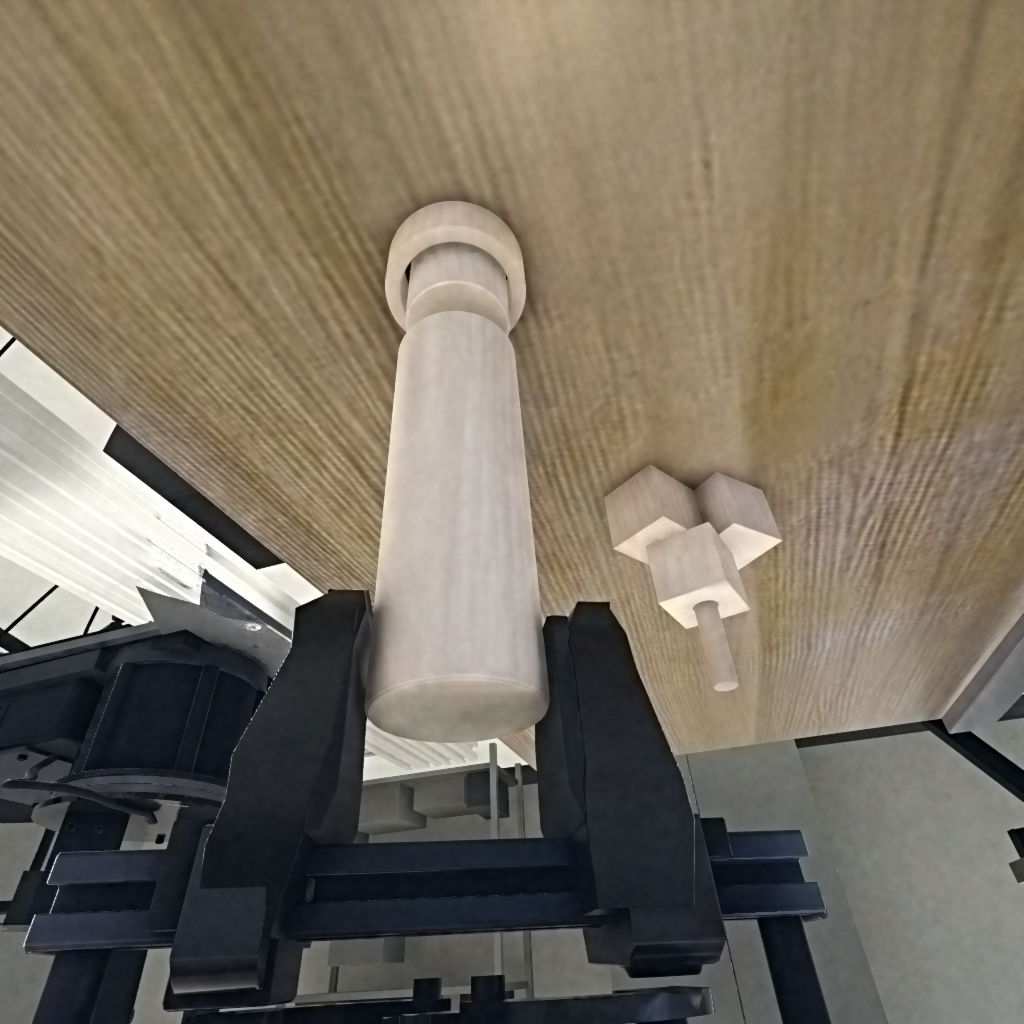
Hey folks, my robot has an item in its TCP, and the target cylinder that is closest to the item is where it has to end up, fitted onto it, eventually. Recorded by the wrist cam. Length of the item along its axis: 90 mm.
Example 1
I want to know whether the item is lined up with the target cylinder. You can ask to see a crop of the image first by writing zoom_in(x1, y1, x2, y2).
zoom_in(240, 150, 860, 770)
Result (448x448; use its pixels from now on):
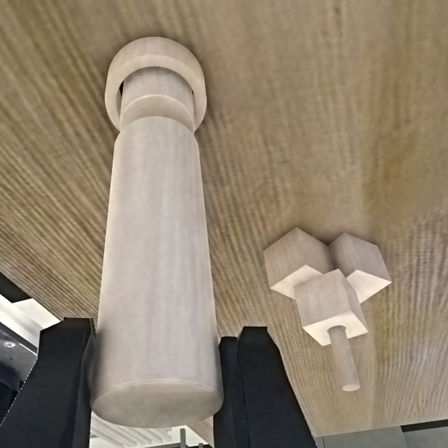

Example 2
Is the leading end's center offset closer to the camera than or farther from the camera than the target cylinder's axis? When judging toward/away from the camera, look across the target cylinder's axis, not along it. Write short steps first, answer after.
Leading end at (156, 153), target cylinder at (157, 129)
Gap along the axis ≈ 18.3 mm
Pushed straight on, it lands at (157, 122)
Its miss has a component of 7.2 px closer to the camera
Scale that way ≈ 2.27 px/mm
Offset = 7.2 / 2.27 = 3.2 mm
Answer: Closer

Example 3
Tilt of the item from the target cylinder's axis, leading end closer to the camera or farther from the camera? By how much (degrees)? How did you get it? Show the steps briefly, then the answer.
Leading end at (156, 153)
50 mm back along its center line: (156, 264)
If it were straight, that would be at (155, 265)
The difference has a component of 1.1 px closer to the camera
At about 2.18 px/mm, that's 1.1 / 2.18 = 0.5 mm
Its back end leans asin(0.5 / 50) = 1° that way, so its leading end points farther from the camera
Answer: Farther, 1 deg
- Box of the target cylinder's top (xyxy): [119, 95, 194, 159]
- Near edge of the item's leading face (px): (157, 115)
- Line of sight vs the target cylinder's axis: 35 deg
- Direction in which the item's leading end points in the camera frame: [-0.06, -0.78, 0.62]
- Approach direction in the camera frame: [-0.05, -0.79, 0.61]
